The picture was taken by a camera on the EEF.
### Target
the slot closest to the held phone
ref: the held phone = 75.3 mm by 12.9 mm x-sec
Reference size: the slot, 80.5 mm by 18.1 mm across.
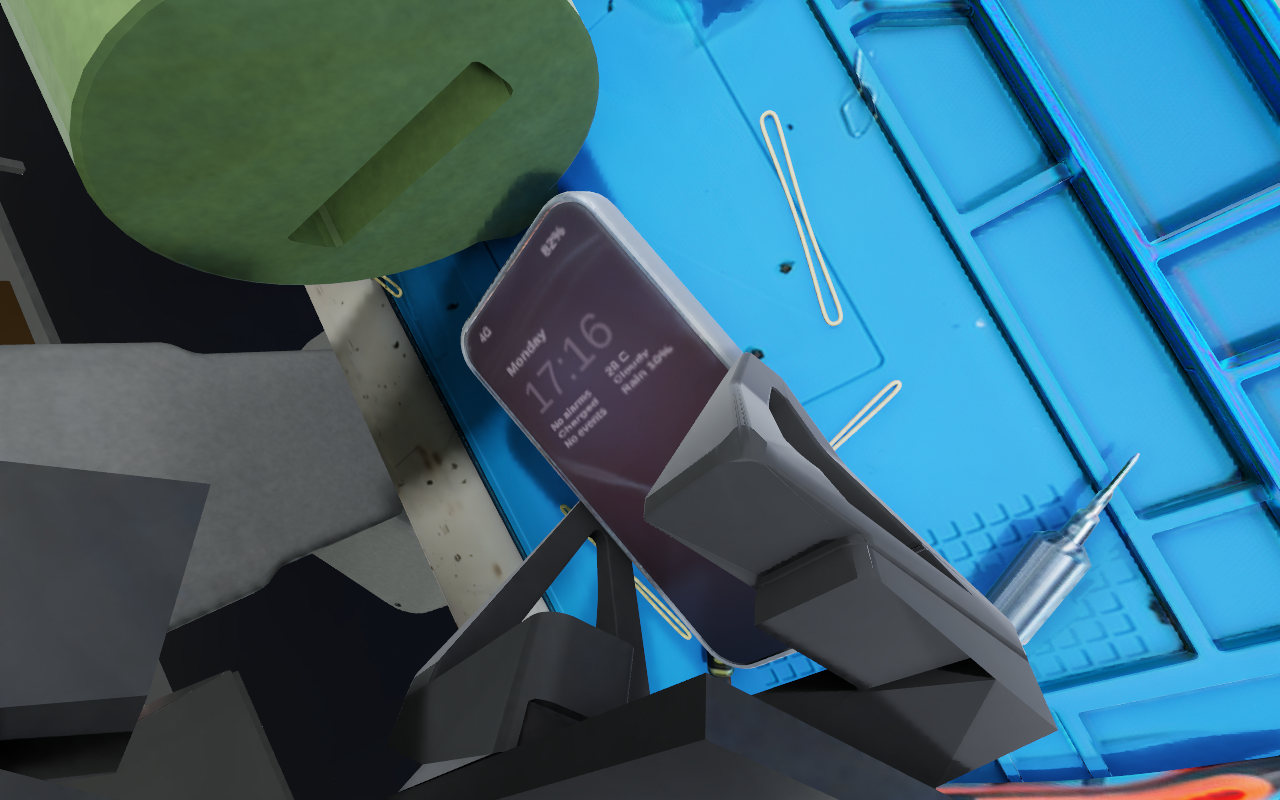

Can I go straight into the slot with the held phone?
No. Tilt the held phone's back end 14° to the left, pivoting on its leading end. Twist it 13° clockwise, as seen from its back end. Shift the held phone 17 mm to the left and 13 mm toward the viewer. Then slide it straight in.
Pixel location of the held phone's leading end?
(511, 266)
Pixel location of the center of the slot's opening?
(396, 168)
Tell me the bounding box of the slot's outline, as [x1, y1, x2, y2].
[284, 58, 518, 249]
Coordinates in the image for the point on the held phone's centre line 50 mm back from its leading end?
(614, 387)
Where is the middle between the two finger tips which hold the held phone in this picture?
(672, 442)
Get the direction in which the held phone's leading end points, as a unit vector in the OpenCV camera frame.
[-0.65, -0.76, 0.04]
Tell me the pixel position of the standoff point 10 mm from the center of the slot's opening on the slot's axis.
(411, 198)
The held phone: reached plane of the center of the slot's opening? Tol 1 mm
No
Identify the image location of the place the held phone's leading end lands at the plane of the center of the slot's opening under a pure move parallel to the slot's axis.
(463, 171)
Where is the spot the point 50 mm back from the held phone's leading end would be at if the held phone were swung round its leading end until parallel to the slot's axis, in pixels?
(581, 408)
